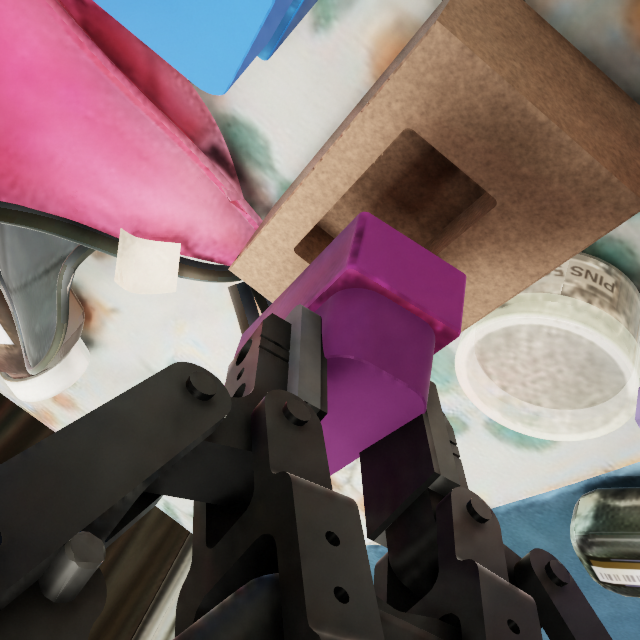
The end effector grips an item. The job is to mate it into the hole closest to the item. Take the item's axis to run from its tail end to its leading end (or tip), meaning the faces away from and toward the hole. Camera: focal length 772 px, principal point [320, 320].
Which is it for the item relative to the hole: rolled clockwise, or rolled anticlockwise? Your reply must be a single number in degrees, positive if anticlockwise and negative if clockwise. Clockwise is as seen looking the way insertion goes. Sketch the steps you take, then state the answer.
Across its leading end, its midline runs from [294, 279] to [392, 337]
Matched to the hole, that would run from [294, 279] to [393, 337]
So it's rolled about 0°
So: 0

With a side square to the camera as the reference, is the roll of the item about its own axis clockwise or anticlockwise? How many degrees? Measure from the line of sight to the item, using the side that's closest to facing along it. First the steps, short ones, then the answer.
Across its leading end, its midline runs from [294, 279] to [392, 337]
Square to the camera, that would run from [286, 295] to [403, 323]
So it's rolled about 25° clockwise
So: clockwise, 25°

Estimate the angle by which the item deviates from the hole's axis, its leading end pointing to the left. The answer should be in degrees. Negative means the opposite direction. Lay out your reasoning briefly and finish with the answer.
Leading end at [344, 309]
20 mm back along its center line: [330, 367]
If it were straight, that would be at [316, 362]
The difference has a component of 15.1 px to the right
At about 4.06 px/mm, that's 15.1 / 4.06 = 3.7 mm
Its tail end leans asin(3.7 / 20) = 11° that way, so its leading end points to the left
So: 11

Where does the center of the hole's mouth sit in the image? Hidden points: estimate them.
[386, 228]

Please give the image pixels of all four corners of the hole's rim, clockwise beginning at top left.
[407, 125], [499, 202], [369, 310], [291, 250]

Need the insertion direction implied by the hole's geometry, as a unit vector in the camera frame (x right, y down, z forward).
[0.37, -0.67, 0.65]

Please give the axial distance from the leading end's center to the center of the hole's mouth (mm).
35.6 mm

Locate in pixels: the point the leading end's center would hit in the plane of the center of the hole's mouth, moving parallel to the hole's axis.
[387, 229]
